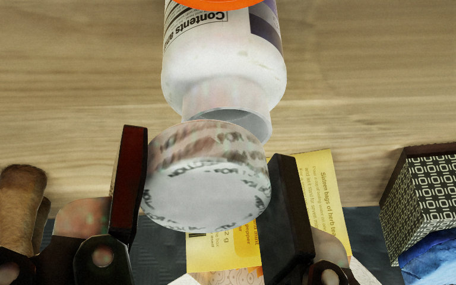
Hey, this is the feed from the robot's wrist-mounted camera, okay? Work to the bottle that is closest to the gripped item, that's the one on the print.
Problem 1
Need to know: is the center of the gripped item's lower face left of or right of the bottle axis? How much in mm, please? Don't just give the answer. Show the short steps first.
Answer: Leading end at (205, 158), bottle at (226, 134)
Gap along the axis ≈ 10.5 mm
Pushed straight on, it lands at (204, 130)
Its miss has a component of 21.8 px left
Scale that way ≈ 2.97 px/mm
Offset = 21.8 / 2.97 = 7.3 mm
Answer: left, 7.3 mm
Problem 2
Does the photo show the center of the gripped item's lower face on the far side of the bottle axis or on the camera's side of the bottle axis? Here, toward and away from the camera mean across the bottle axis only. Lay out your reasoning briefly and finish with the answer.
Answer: Leading end at (205, 158), bottle at (226, 134)
Gap along the axis ≈ 10.5 mm
Pushed straight on, it lands at (204, 130)
Its miss has a component of 4.1 px towards the camera
Scale that way ≈ 1.63 px/mm
Offset = 4.1 / 1.63 = 2.5 mm
Answer: camera's side
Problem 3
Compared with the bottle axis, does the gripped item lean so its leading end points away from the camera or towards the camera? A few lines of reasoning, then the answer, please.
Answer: If it were straight, the gripped item would be seen about 60° from end-on
It's seen about 51° from end-on
Its back end leans 60 - 51 = 9° towards the camera, so its leading end points away from the camera
Answer: away
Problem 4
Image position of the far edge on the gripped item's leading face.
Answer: (207, 192)
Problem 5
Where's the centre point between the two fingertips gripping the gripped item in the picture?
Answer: (204, 153)
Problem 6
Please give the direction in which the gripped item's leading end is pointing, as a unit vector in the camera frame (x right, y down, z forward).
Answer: [-0.06, -0.76, 0.65]
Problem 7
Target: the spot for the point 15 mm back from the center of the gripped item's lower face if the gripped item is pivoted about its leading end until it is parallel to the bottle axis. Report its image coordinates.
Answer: (205, 200)
